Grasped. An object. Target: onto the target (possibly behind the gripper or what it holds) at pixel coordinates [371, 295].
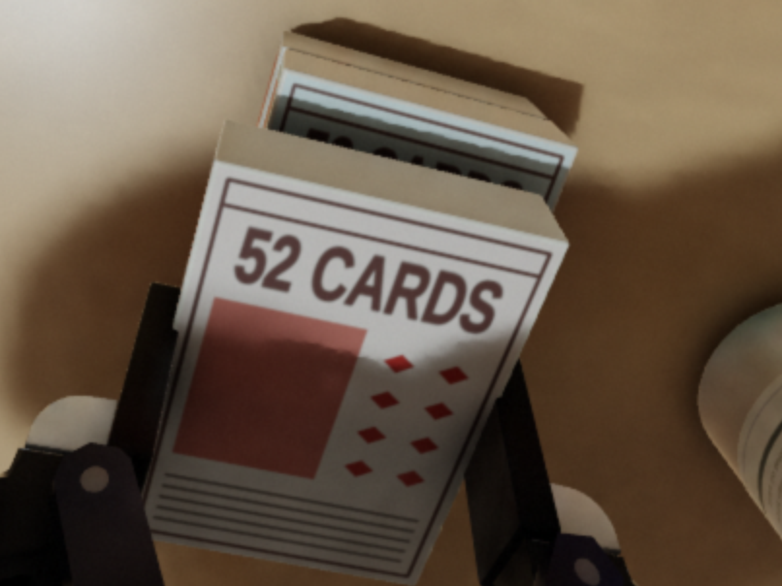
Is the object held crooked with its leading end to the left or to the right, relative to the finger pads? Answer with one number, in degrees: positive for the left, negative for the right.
0

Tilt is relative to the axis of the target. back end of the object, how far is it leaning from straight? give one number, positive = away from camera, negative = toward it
+5°

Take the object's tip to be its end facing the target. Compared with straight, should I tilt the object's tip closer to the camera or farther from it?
Farther from the camera.
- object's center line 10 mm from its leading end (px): (326, 371)

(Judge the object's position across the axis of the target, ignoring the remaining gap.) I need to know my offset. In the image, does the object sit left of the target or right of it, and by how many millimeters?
Left of it, 11.0 mm

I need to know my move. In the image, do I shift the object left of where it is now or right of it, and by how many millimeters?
Right of it, 11.0 mm

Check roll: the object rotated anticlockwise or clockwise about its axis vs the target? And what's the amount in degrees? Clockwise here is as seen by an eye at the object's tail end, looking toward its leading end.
1° anticlockwise

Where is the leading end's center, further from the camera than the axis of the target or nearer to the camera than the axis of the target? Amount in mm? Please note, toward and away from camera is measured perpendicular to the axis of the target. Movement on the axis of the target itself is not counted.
5.2 mm further

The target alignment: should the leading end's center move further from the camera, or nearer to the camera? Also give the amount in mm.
5.2 mm nearer

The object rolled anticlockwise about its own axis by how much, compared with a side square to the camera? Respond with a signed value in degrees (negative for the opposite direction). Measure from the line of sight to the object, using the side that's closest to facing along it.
-17
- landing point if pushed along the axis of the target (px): (324, 321)
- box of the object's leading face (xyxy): [136, 117, 542, 514]
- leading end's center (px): (325, 338)
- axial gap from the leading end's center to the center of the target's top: 6.5 mm
